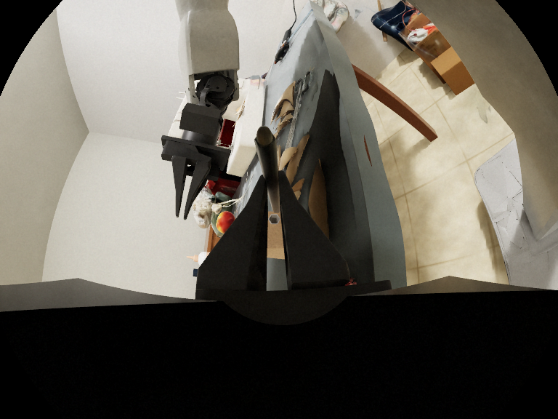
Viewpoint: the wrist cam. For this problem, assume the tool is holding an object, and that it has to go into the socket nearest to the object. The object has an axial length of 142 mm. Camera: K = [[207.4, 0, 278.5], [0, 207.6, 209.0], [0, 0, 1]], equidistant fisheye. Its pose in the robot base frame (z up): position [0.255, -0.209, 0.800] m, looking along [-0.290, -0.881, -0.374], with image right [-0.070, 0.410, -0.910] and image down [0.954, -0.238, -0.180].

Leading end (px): (276, 209)
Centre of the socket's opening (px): (274, 219)
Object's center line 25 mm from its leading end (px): (275, 203)
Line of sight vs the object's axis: 12°
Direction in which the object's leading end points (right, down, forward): [0.02, 0.21, 0.98]
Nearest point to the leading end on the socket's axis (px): (274, 206)
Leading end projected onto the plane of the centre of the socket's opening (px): (275, 221)
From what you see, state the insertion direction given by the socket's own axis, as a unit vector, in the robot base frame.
[0.23, -0.90, -0.38]
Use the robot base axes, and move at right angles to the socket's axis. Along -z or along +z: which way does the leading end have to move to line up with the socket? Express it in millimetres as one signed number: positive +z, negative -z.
2
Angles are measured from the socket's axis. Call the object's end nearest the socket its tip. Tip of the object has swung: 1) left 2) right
2
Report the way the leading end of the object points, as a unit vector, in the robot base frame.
[-0.08, -0.90, -0.43]
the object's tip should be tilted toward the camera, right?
yes
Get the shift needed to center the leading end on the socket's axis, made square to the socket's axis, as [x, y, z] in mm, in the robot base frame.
[-3.3, -1.6, 1.8]
